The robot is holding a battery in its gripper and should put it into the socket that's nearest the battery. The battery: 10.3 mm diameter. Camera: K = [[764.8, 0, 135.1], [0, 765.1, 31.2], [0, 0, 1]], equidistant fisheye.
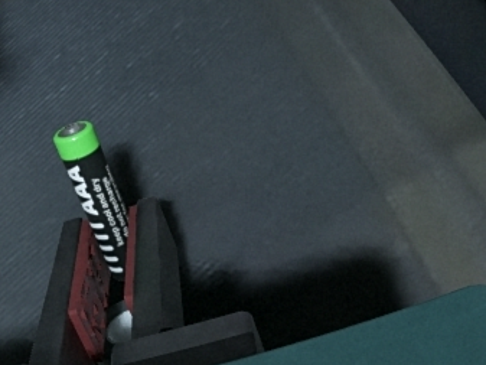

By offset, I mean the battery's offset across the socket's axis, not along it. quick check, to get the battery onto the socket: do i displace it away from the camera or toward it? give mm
toward the camera, 2.4 mm

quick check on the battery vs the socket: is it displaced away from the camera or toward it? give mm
away from the camera, 2.4 mm

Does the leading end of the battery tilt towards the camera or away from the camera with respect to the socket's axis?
towards

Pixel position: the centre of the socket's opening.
(128, 326)

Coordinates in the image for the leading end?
(130, 270)

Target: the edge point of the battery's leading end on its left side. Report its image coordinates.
(113, 278)

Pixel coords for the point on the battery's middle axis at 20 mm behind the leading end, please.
(104, 208)

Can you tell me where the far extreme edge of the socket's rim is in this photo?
(122, 314)

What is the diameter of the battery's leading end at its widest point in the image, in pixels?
38 px

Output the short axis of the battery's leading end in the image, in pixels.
19 px

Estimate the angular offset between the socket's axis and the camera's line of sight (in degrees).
53 degrees

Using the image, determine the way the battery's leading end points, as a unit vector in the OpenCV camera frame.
[0.33, 0.91, 0.24]

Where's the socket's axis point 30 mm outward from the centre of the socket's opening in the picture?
(81, 245)

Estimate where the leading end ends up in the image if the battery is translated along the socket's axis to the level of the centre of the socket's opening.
(151, 307)
